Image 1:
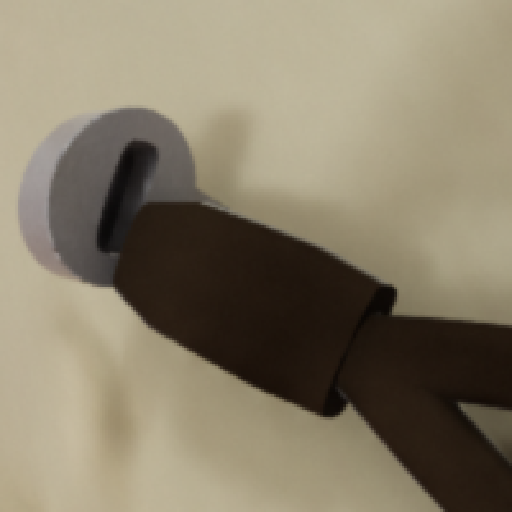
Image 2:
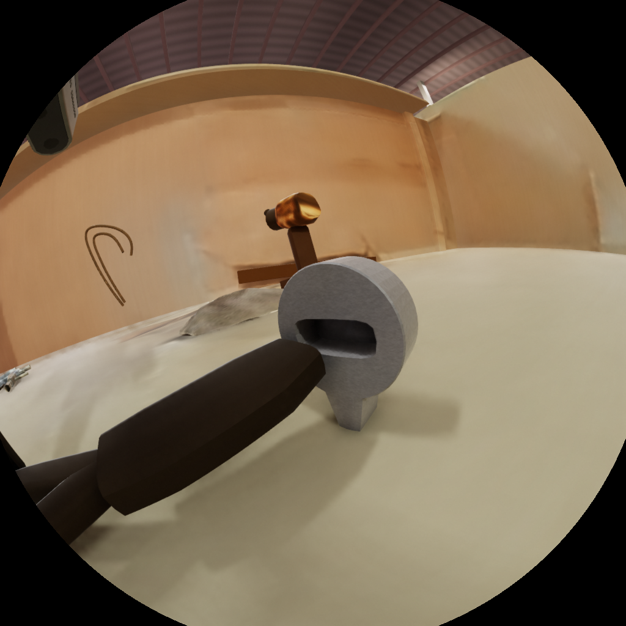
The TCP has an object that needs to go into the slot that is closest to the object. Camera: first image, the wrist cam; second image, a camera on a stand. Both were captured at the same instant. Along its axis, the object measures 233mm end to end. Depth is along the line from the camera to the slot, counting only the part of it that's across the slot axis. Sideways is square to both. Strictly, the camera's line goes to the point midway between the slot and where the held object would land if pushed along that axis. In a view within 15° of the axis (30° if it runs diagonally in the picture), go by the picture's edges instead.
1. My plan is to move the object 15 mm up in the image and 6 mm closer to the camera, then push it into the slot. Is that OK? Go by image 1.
No. Swing the object's back end 7.0° up in the image and 3.9° closer to the camera, pivoting on its leading end. Then make that move, and push it straight in.
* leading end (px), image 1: (139, 248)
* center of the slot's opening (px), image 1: (127, 197)
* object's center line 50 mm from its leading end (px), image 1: (261, 297)
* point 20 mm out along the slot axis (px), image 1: (168, 200)
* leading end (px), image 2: (298, 355)
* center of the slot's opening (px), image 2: (331, 338)
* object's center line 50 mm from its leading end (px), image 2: (187, 429)
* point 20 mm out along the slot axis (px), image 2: (295, 363)
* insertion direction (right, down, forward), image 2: [0.59, -0.31, 0.75]
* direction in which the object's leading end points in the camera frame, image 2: [0.66, -0.38, 0.65]
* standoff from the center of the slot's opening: 4 mm
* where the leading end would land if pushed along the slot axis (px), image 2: (305, 351)
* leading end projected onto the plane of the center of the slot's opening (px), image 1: (131, 247)
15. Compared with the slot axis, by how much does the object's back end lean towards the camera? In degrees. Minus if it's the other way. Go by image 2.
-8.0
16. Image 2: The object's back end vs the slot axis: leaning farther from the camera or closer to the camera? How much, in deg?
farther, 8.0°
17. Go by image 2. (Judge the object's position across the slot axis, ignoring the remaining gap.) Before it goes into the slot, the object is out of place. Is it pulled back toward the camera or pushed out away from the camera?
Pushed out
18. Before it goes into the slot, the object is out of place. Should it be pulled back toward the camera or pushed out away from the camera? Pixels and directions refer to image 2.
Pulled back
